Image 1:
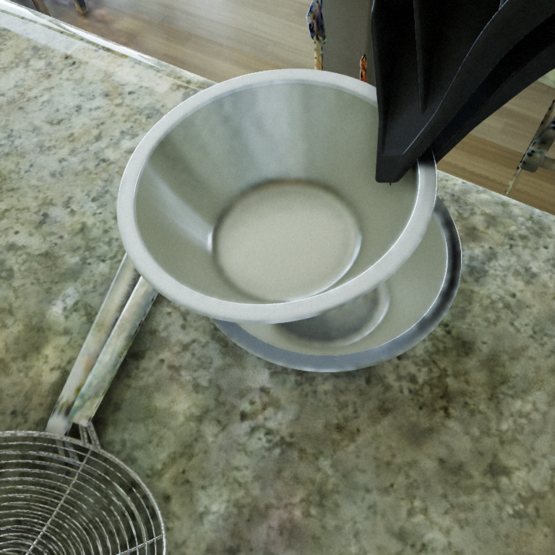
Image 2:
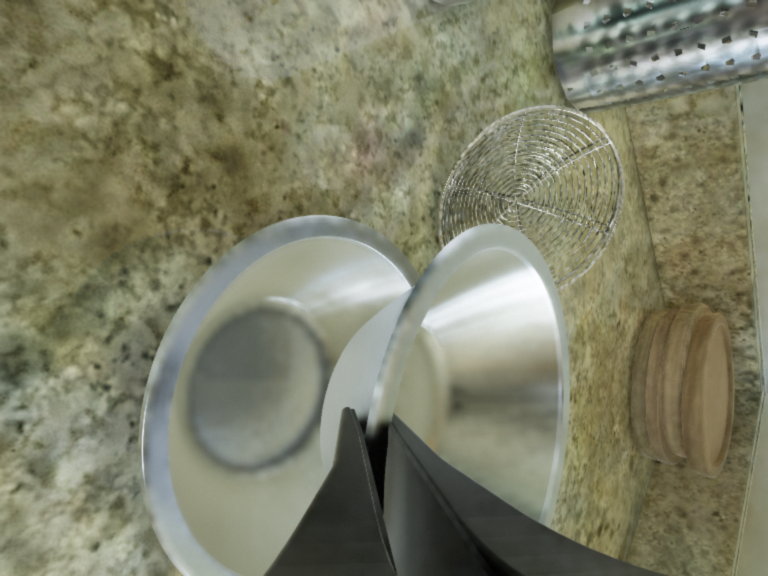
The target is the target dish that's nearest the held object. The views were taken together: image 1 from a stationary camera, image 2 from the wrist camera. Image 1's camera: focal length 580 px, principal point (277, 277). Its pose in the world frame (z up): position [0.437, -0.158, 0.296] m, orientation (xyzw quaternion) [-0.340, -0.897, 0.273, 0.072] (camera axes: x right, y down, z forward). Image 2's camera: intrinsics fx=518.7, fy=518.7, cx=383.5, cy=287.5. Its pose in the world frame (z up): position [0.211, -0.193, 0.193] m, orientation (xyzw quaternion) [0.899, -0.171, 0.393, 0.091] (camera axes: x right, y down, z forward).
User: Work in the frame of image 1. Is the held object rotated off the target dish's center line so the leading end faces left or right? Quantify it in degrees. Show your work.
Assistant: Leading end at (285, 239)
30 mm back along its center line: (277, 203)
If it were straight, that would be at (282, 201)
The difference has a component of 5.0 px left
At about 2.15 px/mm, that's 5.0 / 2.15 = 2.3 mm
Its tail end leans asin(2.3 / 30) = 4° that way, so its leading end points right
=> 4° right

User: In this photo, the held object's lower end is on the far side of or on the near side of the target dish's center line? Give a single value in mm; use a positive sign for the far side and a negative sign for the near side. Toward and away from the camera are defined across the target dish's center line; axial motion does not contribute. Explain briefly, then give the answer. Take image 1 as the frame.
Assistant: Image 1: leading end at (285, 239), target dish at (324, 244)
Image 2: leading end at (385, 410), target dish at (333, 405)
Let g be the gap along the axis, d the offset away from image 1's camera, and s the offset to the right in image 1
s ≈ -19.7 mm
In image 1 it looks 2.2 mm out along the axis: 0.58 g + 0.81 d + 0.04 s = 2.2
In image 2 it looks -3.0 mm across the axis (down is positive): 1.0 d + 0.03 s = -3.0
Solving: g = 8.5 mm, d = -2.4 mm
=> -2.4

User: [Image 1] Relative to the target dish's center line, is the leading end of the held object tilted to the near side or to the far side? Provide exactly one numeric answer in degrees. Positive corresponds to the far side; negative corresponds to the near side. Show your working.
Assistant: Leading end at (285, 239)
30 mm back along its center line: (277, 203)
If it were straight, that would be at (282, 201)
The difference has a component of 1.3 px to the near side
At about 1.66 px/mm, that's 1.3 / 1.66 = 0.8 mm
Its tail end leans asin(0.8 / 30) = 2° that way, so its leading end points to the far side
=> 2
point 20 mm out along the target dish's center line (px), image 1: (324, 221)
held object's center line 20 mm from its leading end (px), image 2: (428, 420)
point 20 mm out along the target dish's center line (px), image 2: (372, 415)
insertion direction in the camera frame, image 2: [-0.74, -0.03, 0.67]
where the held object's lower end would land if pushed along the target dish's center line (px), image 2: (369, 406)
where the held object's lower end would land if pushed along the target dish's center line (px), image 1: (286, 249)

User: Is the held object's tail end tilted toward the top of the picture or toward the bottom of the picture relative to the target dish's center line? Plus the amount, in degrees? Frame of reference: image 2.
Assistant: 2° up

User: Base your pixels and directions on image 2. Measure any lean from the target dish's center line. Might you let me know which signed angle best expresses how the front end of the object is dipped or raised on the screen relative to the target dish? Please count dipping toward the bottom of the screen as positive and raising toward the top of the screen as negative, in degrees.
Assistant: +2°
